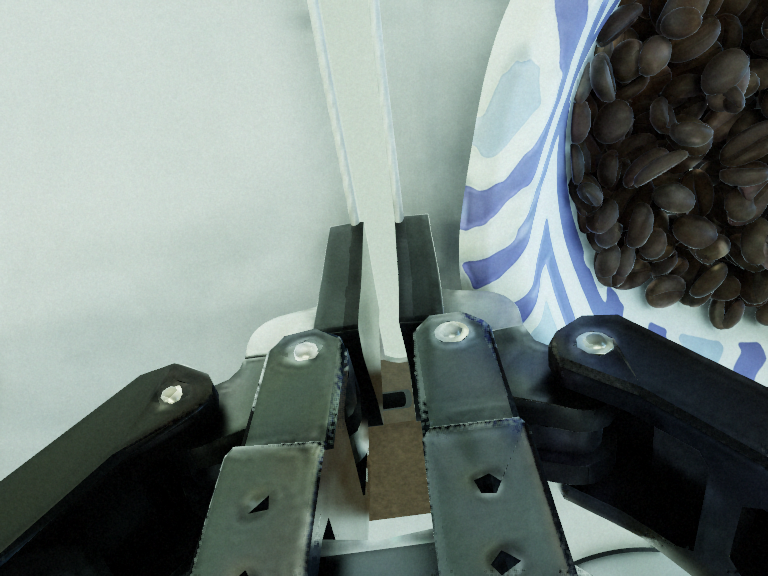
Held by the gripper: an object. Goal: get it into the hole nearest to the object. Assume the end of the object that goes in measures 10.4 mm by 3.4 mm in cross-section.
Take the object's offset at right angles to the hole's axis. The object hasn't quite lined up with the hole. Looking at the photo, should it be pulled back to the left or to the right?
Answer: It should be pulled back to the left.
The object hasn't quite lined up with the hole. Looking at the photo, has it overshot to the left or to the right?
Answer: It has overshot to the right.
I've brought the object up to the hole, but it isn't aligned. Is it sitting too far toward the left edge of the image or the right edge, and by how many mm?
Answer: The right edge, 6.3 mm
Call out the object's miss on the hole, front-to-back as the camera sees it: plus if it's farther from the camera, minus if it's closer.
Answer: +4.0 mm
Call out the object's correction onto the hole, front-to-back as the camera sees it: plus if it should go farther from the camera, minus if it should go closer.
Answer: -4.0 mm
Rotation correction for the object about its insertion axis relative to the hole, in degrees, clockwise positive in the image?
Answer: -11
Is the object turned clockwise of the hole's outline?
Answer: Yes.
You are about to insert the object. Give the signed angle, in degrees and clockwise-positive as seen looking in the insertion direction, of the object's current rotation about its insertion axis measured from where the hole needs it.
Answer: +11°
